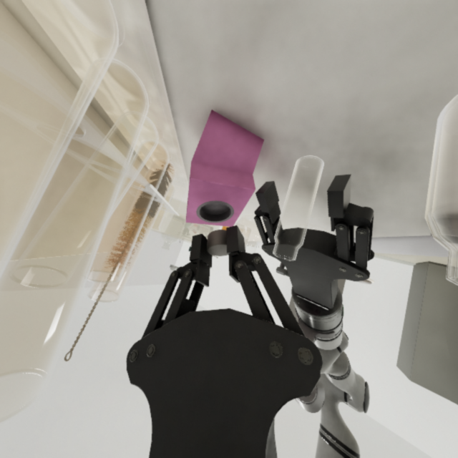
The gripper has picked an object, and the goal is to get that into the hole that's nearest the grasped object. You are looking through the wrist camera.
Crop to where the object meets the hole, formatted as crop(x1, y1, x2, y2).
crop(170, 180, 270, 280)
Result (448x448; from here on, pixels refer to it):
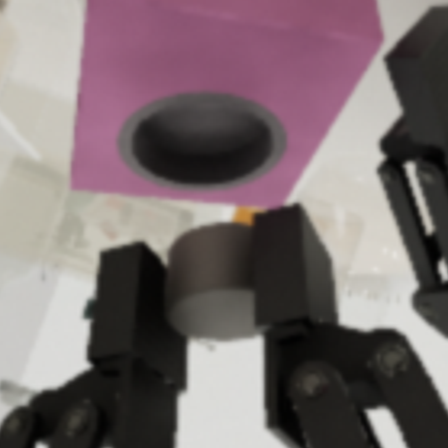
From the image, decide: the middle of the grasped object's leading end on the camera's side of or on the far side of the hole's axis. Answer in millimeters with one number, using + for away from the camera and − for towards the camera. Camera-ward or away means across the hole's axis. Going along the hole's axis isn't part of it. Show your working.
Leading end at (226, 253), hole at (202, 147)
Gap along the axis ≈ 19.9 mm
Pushed straight in, it lands at (223, 157)
Its miss has a component of 10.6 px away from the camera
Scale that way ≈ 3.14 px/mm
Offset = 10.6 / 3.14 = 3.4 mm
Answer: 3.4
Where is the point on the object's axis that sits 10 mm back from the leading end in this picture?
(227, 305)
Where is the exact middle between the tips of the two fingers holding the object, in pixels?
(220, 253)
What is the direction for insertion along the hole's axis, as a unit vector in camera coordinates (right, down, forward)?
[-0.06, -0.87, 0.49]
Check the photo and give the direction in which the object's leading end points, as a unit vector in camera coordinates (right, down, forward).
[-0.04, -0.83, 0.56]
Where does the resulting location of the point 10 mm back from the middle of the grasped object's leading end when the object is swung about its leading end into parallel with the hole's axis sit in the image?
(228, 307)
